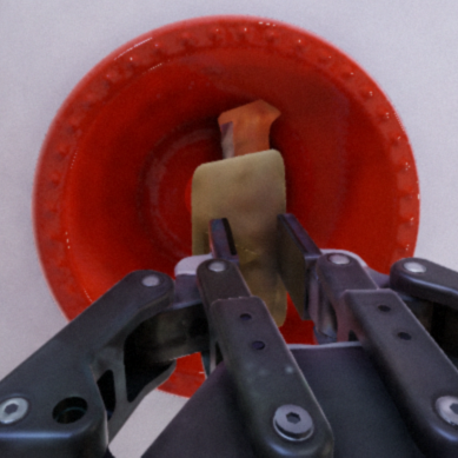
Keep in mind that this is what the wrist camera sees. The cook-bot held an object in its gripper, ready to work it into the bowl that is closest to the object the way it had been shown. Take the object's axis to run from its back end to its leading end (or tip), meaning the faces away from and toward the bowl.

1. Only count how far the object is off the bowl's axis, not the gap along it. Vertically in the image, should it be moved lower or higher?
Higher
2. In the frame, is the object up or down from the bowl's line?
It's down from the line in the frame.
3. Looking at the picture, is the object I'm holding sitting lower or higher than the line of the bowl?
lower
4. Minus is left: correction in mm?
-2 mm
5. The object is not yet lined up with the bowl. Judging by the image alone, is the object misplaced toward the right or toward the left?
Toward the right
